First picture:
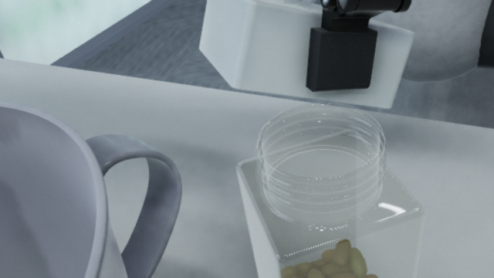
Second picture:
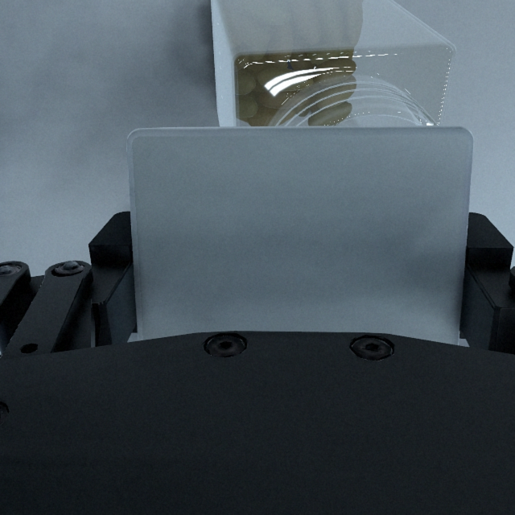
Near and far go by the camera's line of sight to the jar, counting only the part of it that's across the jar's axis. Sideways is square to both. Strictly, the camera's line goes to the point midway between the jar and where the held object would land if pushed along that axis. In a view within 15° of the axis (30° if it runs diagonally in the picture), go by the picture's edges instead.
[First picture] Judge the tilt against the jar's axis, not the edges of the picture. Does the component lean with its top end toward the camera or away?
away
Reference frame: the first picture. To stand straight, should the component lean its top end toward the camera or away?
toward
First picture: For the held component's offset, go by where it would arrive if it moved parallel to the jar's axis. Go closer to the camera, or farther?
Closer.
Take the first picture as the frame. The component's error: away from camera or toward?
Away from the camera.
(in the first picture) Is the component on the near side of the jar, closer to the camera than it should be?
No
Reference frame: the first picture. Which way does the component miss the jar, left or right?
left
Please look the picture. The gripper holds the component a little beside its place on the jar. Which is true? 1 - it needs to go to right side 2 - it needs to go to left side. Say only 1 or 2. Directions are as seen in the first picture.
1
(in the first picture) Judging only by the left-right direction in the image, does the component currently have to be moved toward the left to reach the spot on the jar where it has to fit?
No
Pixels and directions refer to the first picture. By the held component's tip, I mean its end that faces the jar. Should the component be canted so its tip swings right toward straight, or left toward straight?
Right
